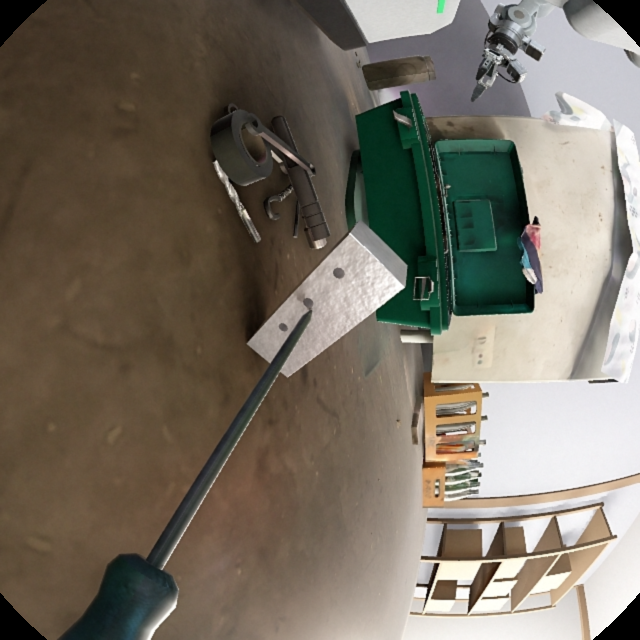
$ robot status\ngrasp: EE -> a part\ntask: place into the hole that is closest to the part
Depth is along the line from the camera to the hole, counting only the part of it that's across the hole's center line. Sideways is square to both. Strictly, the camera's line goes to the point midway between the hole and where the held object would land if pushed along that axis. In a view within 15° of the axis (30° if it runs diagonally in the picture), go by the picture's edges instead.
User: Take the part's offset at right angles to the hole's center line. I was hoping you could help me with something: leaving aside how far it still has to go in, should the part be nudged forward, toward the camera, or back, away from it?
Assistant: forward

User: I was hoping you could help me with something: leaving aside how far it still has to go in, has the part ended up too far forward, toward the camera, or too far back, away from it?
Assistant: back

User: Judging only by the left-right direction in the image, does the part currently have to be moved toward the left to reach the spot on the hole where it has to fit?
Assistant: Yes

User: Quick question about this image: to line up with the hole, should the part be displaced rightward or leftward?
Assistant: It should be displaced leftward.
